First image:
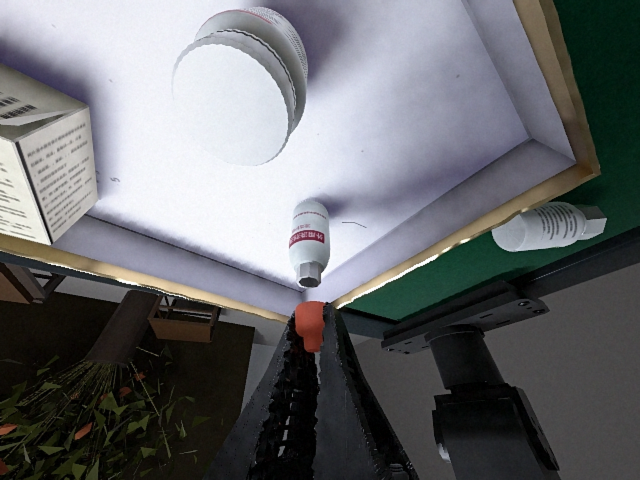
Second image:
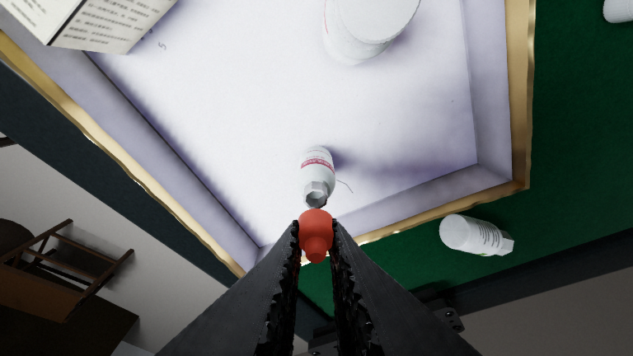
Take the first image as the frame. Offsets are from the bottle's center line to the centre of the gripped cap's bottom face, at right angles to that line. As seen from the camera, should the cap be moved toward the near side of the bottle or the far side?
near
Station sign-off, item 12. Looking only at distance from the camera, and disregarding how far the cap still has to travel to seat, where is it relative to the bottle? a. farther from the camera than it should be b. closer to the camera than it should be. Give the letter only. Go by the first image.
a
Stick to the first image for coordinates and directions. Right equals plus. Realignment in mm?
-2 mm
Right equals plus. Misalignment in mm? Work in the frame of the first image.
2 mm
